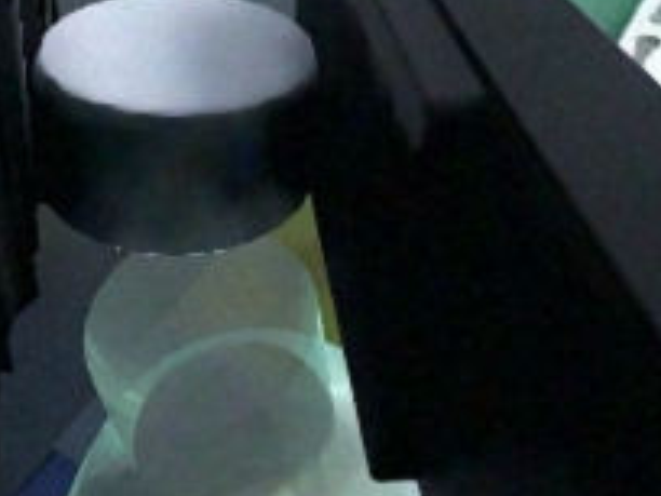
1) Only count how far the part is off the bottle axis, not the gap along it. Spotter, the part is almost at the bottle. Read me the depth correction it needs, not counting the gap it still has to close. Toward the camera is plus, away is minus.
+8.6 mm
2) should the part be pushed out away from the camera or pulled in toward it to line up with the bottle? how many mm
pulled in toward the camera, 8.6 mm
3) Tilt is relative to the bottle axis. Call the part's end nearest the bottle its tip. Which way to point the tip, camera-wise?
Away from the camera.
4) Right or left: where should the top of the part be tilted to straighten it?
left
